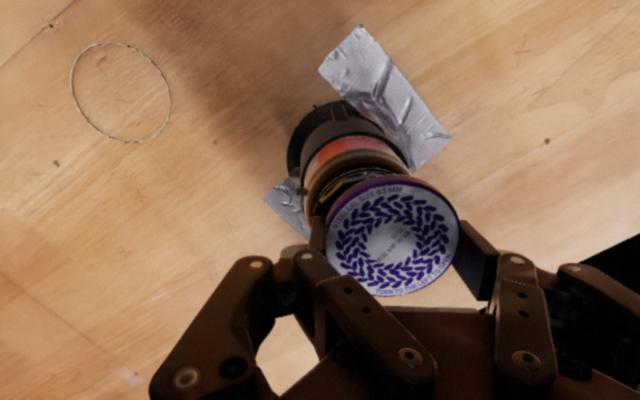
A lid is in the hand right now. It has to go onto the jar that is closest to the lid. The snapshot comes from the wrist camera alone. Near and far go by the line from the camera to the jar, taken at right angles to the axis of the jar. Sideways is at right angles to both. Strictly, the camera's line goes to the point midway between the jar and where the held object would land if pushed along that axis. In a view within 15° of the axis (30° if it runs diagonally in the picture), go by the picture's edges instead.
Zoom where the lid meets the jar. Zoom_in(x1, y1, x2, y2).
zoom_in(250, 110, 480, 340)
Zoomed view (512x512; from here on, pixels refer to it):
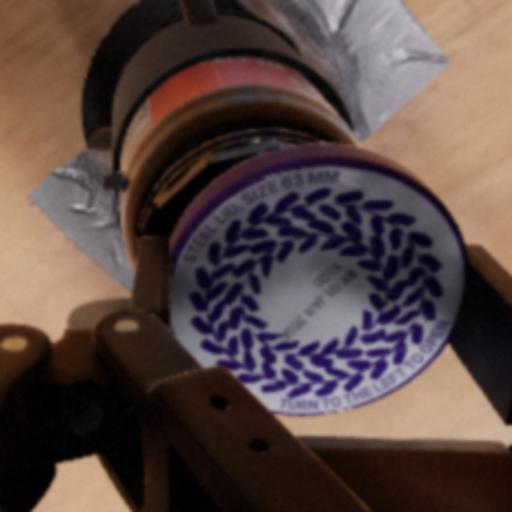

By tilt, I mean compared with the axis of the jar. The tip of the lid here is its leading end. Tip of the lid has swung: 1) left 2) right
2

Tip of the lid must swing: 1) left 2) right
1

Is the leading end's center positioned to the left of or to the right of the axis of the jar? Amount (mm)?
Right, 8 mm

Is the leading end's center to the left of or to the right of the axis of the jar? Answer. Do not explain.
Right

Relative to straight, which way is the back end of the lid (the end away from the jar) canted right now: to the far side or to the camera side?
Far side

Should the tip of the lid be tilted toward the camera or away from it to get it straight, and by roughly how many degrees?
Away from the camera, 2.2°
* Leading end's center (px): (306, 276)
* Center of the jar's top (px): (266, 268)
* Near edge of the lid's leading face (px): (259, 153)
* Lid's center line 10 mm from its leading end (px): (315, 301)
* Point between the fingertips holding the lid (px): (299, 269)
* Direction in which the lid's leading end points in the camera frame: [0.01, -0.44, 0.90]
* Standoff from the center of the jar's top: 5 mm
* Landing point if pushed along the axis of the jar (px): (301, 265)
